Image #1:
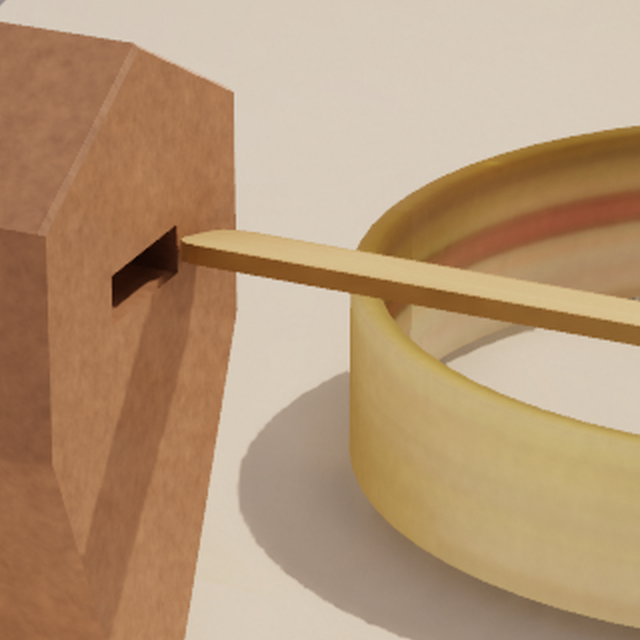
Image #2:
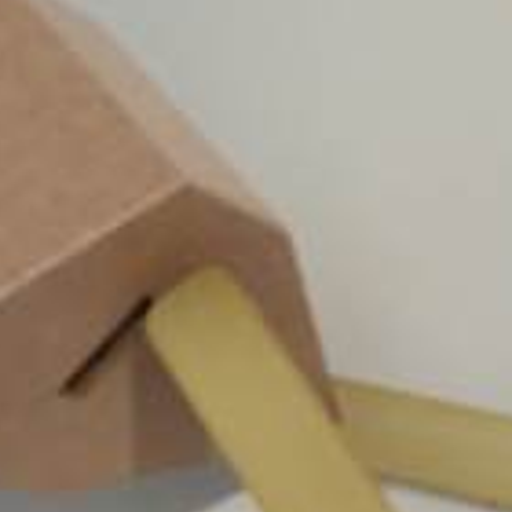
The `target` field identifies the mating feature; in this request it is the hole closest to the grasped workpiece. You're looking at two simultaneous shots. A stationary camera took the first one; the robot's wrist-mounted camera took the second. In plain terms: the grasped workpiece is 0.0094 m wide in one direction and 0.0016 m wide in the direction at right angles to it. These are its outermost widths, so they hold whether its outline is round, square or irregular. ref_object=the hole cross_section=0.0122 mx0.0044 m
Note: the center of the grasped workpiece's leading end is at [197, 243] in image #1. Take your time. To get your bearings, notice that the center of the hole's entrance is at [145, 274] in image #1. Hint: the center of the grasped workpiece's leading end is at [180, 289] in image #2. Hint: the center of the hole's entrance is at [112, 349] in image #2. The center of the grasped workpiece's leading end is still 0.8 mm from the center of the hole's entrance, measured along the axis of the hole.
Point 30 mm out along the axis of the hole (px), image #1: [476, 332]
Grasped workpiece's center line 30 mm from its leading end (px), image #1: [509, 299]
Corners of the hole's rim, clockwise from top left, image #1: [111, 276], [176, 224], [177, 272], [112, 325]
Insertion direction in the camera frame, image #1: [-0.92, -0.16, 0.35]
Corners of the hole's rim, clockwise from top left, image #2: [144, 296], [168, 306], [80, 401], [54, 393]
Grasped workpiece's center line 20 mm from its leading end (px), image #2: [292, 457]
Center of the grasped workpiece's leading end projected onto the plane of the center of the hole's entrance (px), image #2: [174, 283]
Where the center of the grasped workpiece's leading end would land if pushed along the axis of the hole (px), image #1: [189, 241]
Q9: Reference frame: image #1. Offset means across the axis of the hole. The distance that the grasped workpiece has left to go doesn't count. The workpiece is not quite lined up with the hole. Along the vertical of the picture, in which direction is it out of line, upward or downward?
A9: Upward
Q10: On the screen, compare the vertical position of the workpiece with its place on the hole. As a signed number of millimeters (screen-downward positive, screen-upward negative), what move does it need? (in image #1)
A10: +3.3 mm
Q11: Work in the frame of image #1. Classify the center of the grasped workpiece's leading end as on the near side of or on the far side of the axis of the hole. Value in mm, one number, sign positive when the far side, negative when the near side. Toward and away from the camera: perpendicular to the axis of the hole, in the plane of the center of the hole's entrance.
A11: 7.6
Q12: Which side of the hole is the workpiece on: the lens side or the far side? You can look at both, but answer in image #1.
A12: the far side
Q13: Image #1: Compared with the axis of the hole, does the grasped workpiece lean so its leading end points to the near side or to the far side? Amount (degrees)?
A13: Far side, 6.4°
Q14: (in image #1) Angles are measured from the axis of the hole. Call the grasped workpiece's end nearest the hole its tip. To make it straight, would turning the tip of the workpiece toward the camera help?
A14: Yes
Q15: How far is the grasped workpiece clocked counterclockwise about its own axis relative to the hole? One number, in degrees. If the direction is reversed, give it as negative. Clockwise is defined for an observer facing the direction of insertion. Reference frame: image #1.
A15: -13.0
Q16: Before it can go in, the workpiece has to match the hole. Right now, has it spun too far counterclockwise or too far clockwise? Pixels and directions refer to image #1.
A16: clockwise
